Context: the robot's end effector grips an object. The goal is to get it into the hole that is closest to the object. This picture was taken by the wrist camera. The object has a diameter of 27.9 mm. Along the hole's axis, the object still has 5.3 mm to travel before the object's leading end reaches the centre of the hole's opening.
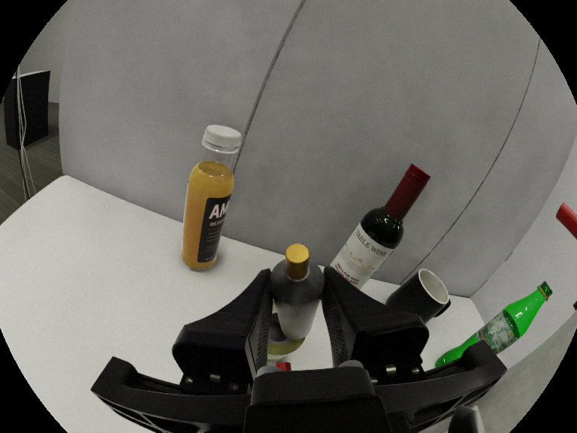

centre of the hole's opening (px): (278, 326)
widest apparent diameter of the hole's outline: 31 px
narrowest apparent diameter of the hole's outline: 29 px
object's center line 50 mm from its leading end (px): (296, 309)
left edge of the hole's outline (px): (263, 325)
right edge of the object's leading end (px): (311, 324)
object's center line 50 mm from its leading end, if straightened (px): (311, 309)
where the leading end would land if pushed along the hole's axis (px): (295, 326)
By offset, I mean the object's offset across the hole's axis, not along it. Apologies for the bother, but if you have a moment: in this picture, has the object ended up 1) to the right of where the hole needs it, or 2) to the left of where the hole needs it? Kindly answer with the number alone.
1
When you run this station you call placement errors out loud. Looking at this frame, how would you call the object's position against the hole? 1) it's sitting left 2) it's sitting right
2
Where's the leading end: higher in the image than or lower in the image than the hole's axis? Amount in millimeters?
higher, 1.1 mm
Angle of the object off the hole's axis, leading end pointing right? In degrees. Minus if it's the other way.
12.2
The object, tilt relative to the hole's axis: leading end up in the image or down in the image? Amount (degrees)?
down, 0.3 degrees
